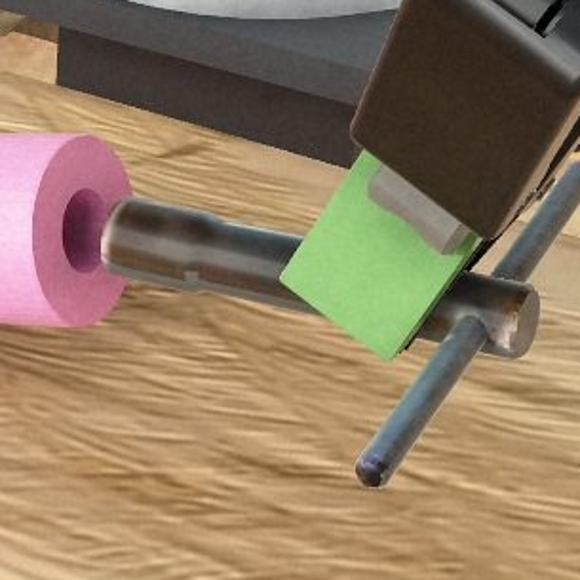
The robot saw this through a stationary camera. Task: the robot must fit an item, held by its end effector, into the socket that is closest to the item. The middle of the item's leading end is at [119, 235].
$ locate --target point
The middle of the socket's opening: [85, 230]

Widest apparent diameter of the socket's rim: 86 px
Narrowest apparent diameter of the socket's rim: 47 px
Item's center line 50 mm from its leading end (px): [377, 290]
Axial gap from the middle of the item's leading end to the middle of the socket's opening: 8.3 mm
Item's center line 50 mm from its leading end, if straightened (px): [371, 242]
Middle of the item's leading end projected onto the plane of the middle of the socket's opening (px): [80, 233]
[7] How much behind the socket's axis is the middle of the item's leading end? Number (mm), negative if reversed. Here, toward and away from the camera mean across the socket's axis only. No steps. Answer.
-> -1.7
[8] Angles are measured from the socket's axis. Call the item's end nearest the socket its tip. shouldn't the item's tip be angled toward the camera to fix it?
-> no
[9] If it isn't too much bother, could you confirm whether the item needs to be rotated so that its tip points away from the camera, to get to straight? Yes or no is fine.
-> Yes
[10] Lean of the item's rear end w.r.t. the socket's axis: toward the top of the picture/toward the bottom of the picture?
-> Down
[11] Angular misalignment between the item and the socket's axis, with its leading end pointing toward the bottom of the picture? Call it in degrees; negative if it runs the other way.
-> -9
